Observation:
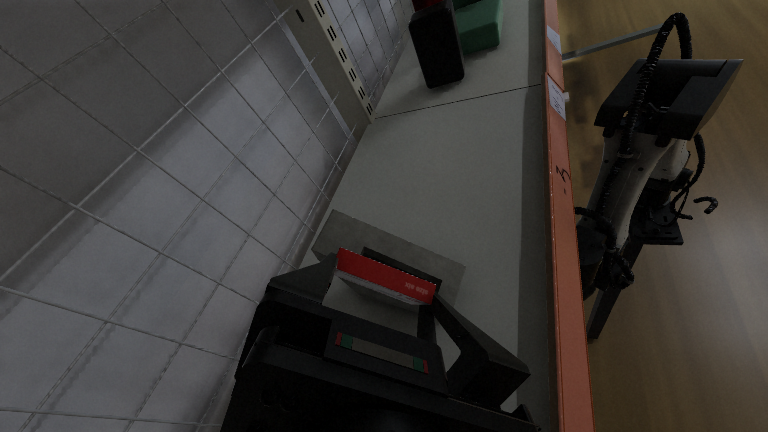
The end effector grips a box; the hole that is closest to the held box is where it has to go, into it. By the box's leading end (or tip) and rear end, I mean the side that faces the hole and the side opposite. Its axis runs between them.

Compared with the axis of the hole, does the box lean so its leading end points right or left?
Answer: left
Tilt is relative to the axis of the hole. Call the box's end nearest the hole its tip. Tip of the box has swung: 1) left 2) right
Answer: 1
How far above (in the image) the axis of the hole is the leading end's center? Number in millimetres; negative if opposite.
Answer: -8.4
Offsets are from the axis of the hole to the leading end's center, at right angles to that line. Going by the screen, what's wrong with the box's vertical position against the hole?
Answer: It's low
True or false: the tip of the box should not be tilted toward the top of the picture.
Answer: True
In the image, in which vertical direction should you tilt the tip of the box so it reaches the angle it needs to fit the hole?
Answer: Down
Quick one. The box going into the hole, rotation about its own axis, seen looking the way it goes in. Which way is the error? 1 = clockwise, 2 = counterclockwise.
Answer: 2
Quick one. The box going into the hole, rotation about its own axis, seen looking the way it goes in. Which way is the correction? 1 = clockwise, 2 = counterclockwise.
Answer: 1
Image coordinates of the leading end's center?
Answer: [373, 280]
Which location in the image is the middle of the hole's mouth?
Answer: [399, 271]
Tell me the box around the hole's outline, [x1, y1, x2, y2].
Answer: [356, 246, 442, 297]
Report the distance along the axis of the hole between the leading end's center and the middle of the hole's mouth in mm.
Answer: Hard to tell when looking along the axis: probably 0 to 14 mm. A look from the side would settle it.
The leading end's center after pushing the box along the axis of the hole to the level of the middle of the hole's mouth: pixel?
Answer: [373, 281]
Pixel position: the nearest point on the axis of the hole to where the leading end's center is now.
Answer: [400, 269]
